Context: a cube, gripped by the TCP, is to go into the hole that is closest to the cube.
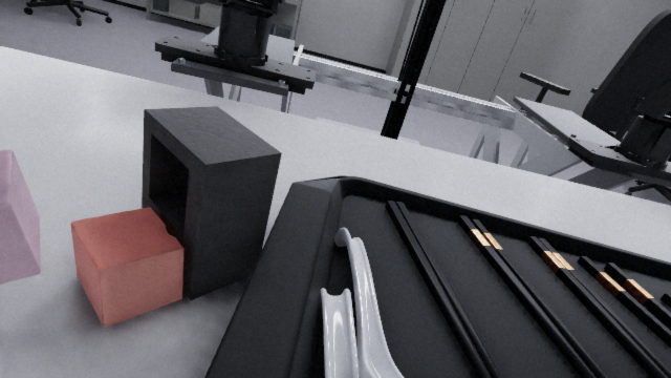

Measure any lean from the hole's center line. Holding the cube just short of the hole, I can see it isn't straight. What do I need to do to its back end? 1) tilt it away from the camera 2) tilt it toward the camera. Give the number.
2
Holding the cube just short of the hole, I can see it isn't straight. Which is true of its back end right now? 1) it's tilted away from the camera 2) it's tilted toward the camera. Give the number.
1
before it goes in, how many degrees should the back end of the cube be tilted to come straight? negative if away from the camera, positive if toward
+16°
